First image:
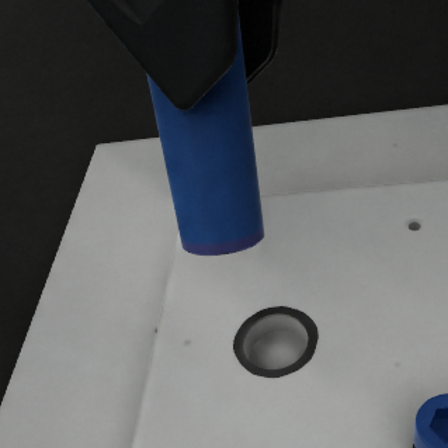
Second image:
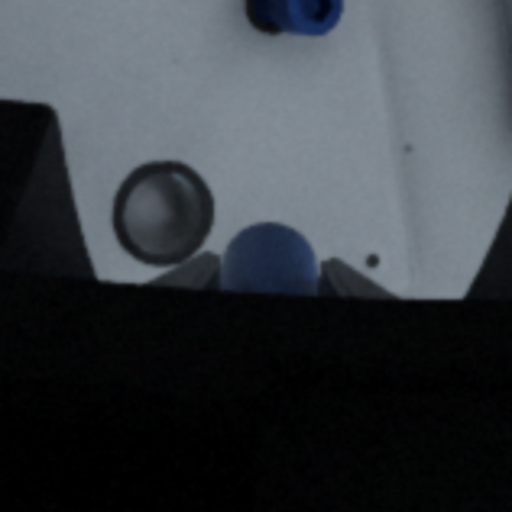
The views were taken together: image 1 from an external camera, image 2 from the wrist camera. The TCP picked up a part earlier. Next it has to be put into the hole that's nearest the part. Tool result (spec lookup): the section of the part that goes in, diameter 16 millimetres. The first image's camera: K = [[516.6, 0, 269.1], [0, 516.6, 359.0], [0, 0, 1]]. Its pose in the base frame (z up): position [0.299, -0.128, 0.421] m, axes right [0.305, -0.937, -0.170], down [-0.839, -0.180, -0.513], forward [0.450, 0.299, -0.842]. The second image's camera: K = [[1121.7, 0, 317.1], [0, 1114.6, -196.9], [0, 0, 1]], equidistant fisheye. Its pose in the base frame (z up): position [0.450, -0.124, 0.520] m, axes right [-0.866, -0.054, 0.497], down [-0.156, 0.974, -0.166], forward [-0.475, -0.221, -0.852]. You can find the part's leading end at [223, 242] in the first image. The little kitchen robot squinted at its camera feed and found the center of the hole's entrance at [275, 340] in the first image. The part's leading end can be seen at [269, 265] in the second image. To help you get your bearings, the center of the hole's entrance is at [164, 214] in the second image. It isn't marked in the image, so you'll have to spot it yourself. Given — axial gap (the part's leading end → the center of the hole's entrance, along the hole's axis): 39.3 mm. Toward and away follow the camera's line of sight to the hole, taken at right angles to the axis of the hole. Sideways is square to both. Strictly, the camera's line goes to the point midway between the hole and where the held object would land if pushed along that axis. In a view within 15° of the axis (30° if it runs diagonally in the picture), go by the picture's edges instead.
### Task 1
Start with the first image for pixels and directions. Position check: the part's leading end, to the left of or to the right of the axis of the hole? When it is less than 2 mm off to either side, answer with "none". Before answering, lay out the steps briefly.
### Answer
Leading end at [223, 242], hole at [275, 340]
Gap along the axis ≈ 39.3 mm
Pushed straight in, it lands at [261, 349]
Its miss has a component of 15.9 px left
Scale that way ≈ 3.89 px/mm
Offset = 15.9 / 3.89 = 4.1 mm
Answer: left
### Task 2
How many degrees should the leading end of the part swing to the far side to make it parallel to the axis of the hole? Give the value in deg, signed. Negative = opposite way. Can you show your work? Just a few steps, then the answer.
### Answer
If it were straight, the part would be seen about 46° from end-on
It's seen about 73° from end-on
Its back end leans 73 - 46 = 27° to the far side, so its leading end points to the near side
Answer: 27
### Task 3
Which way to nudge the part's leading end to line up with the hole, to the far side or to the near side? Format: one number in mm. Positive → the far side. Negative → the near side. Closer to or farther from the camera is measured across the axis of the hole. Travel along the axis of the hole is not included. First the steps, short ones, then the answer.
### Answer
The first image: leading end at [223, 242], hole at [275, 340]
The second image: leading end at [269, 265], hole at [164, 214]
Let g be the gap along the axis, d the offset away from the first image's camera, and s the offset to the right in the first image
s ≈ -4.1 mm
In the first image it looks 21.0 mm out along the axis: 0.57 g + 0.82 d + 0.02 s = 21.0
In the second image it looks 19.8 mm out along the axis: 0.41 g - 0.52 d - 0.75 s = 19.8
Solving: g = 39.0 mm, d = -1.4 mm
Answer: 1.4
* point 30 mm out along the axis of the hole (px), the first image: [251, 263]
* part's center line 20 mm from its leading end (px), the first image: [205, 130]
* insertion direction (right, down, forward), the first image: [0.17, 0.51, 0.84]
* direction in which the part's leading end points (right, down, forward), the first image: [0.11, 0.86, 0.50]
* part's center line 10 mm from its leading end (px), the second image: [269, 283]
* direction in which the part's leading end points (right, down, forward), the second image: [-0.04, 0.11, 0.99]
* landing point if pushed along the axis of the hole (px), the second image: [179, 227]
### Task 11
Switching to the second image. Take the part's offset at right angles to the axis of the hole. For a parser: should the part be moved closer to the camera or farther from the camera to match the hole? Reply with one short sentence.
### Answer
It should be moved closer to the camera.
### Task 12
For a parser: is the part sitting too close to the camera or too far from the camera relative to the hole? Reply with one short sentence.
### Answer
It is too far from the camera.
